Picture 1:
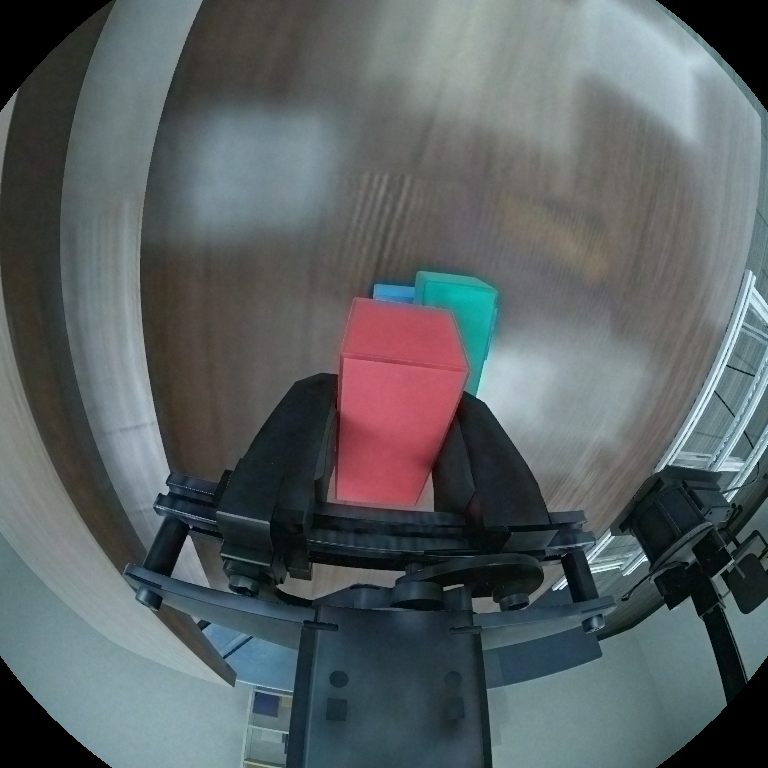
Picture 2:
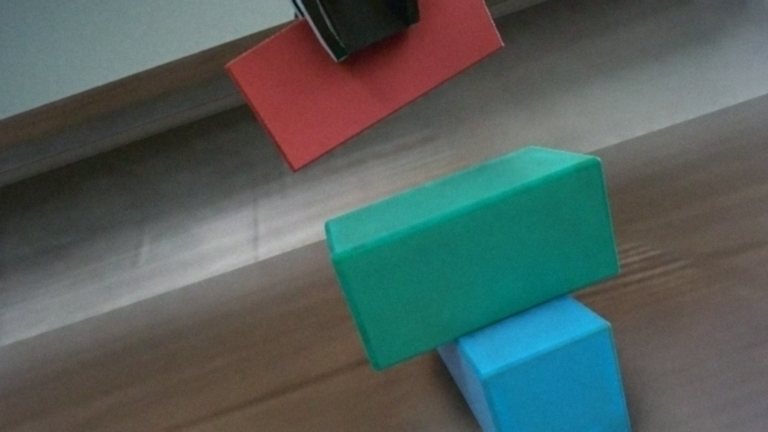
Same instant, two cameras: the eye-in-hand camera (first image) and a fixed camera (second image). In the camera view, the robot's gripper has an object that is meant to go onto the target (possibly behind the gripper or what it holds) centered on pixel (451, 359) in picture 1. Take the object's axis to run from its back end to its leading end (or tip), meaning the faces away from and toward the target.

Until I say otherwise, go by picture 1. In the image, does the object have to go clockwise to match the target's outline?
No.

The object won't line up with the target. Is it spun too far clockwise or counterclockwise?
It's spun 3° too far clockwise.

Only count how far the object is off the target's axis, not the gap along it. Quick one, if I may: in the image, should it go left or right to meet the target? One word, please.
right

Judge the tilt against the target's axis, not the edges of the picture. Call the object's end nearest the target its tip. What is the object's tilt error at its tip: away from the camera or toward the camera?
The tip is off by 10° toward the camera.

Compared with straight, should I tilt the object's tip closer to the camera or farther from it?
Farther from the camera.

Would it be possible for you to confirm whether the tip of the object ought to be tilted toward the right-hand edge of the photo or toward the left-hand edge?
It ought to be tilted toward the left-hand edge.

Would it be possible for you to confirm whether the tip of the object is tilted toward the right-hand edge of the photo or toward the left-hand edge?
It is tilted toward the right-hand edge.
